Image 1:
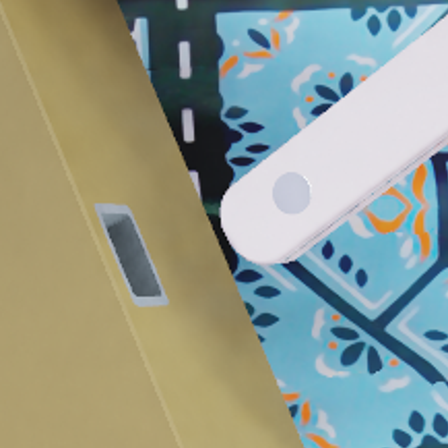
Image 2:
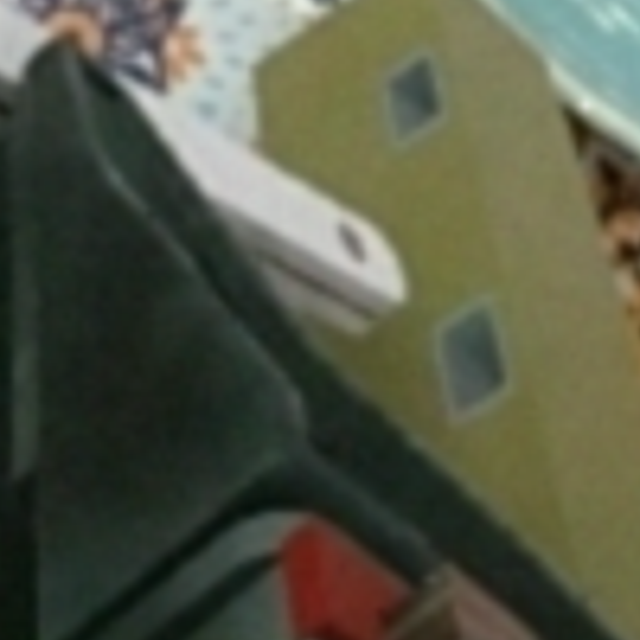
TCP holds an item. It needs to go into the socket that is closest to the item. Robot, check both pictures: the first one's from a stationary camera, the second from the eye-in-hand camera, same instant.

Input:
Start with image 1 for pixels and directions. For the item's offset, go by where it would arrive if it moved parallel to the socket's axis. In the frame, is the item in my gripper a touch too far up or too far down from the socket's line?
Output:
down
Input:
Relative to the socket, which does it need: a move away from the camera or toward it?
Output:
toward
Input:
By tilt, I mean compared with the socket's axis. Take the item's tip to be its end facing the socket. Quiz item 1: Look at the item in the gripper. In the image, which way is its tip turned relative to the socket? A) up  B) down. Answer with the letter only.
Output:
B
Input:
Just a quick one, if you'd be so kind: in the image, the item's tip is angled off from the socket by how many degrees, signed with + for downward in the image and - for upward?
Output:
+9°
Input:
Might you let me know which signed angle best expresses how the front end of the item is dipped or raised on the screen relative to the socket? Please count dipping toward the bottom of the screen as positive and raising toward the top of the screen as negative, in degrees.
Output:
+9°
